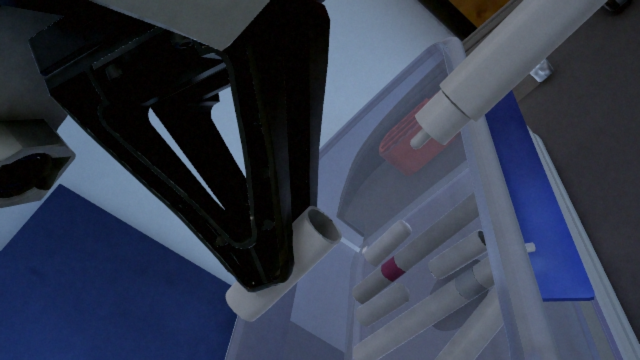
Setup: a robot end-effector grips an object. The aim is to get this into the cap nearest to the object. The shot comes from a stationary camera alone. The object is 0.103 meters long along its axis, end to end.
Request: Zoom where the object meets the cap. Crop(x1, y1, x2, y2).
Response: crop(280, 0, 570, 290)
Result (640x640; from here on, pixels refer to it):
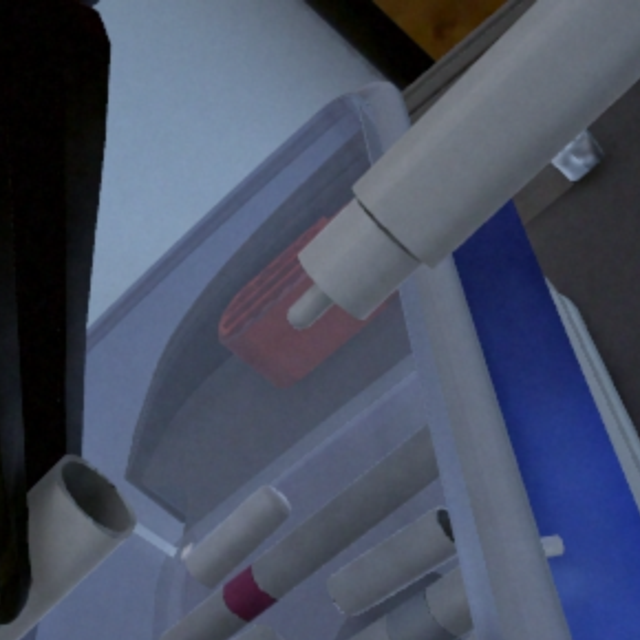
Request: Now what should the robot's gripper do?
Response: Shift the object 2 mm up in the image and 2 mm toward the camera. Then guide it straight in.
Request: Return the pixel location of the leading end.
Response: (291, 325)
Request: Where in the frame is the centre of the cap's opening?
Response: (96, 496)
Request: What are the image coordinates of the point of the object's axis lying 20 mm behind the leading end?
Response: (423, 197)
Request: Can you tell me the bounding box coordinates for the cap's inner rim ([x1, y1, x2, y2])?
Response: [61, 461, 129, 531]
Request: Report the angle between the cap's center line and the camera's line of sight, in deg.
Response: 65.3
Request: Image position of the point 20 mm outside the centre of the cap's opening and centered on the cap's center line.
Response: (207, 387)
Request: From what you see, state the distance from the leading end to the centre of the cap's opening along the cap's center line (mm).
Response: 32
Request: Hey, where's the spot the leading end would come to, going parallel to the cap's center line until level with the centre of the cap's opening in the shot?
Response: (108, 501)
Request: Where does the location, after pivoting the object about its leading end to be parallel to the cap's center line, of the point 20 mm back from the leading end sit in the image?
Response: (424, 196)
